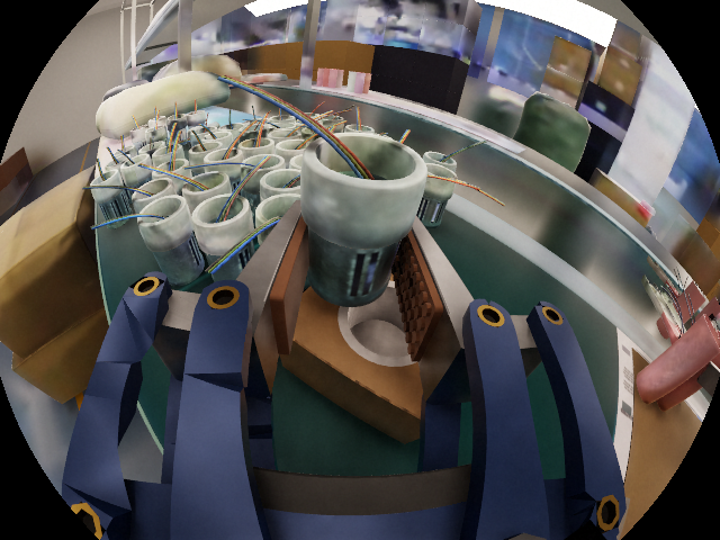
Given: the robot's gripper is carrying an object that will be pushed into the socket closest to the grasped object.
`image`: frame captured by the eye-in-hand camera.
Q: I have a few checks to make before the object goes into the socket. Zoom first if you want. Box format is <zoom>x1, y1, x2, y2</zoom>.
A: <zoom>110, 30, 530, 450</zoom>
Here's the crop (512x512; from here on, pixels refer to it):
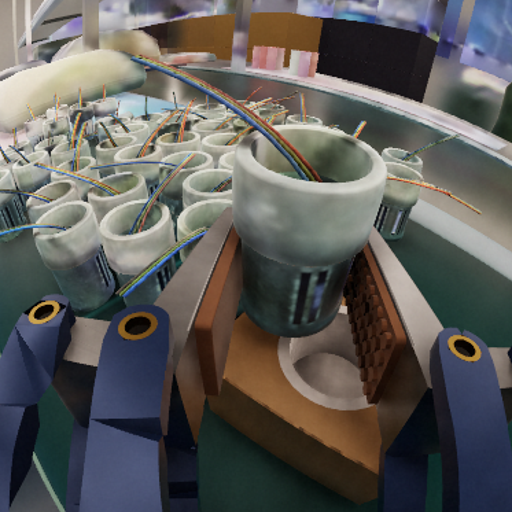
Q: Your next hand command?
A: Swing the object's upper end 5° farther from the camera, pivoting on its bottom. Shift the object 0.0214 m right and 0.0102 m closer to the camera. Then guide it straight in.
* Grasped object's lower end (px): x=290, y=295
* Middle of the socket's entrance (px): x=341, y=351
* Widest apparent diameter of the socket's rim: 104 px
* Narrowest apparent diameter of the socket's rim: 83 px
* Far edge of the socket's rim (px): x=348, y=314
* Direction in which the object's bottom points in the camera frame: [-0.13, 0.63, 0.77]
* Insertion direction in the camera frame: [-0.13, 0.70, 0.70]
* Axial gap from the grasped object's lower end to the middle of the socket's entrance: 0.0099 m
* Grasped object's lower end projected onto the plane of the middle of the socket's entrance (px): x=287, y=314
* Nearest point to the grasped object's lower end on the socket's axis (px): x=348, y=334
